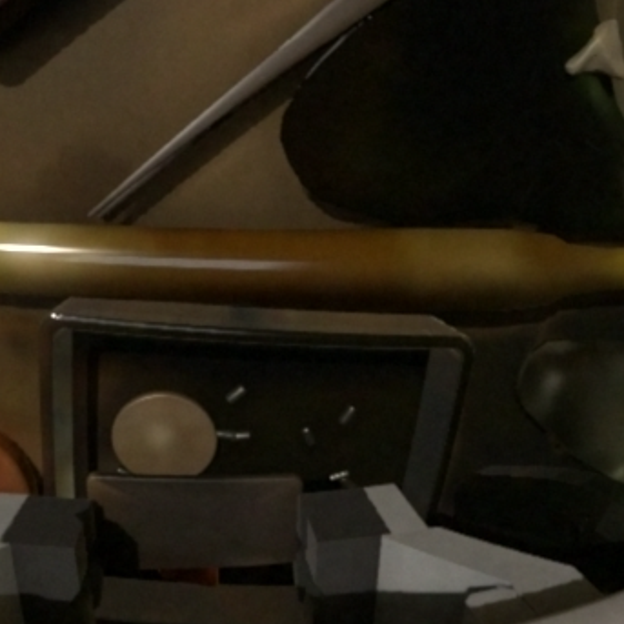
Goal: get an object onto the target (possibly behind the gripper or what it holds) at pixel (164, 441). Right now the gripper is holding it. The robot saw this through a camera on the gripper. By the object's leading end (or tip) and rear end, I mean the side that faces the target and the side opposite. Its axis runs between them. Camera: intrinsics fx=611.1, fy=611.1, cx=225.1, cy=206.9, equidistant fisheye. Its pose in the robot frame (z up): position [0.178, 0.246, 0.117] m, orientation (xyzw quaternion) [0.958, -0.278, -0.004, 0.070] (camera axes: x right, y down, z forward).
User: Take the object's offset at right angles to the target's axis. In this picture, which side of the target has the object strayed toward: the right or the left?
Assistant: It has strayed toward the right.
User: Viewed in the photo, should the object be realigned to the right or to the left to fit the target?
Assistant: Left
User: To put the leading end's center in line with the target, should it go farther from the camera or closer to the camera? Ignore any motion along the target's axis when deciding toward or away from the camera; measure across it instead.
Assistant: farther
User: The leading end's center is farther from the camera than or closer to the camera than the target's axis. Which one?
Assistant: closer
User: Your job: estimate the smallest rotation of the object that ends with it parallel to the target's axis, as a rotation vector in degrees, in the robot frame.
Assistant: [6, -5, 0]
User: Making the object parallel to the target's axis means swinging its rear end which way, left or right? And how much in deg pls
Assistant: 0.6° left
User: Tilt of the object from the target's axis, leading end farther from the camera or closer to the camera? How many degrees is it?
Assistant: 8.2° farther
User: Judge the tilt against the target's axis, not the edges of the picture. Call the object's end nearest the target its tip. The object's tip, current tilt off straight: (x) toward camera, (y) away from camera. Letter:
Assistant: y
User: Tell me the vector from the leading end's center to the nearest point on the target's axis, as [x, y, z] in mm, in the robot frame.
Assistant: [-6.6, 1.7, 0.0]
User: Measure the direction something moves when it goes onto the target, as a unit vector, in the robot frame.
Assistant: [0.00, 0.00, -1.00]
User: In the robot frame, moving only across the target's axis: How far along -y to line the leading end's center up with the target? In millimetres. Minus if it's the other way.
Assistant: -2
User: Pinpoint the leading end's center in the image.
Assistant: (196, 517)
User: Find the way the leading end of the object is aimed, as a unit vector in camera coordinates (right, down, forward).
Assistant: [-0.05, 0.00, 1.00]
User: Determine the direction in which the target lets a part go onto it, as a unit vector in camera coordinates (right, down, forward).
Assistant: [-0.03, -0.14, 0.99]
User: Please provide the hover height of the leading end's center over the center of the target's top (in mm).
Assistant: 27
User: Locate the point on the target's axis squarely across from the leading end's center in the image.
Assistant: (153, 528)
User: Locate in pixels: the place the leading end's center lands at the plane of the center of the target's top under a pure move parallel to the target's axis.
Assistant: (198, 431)
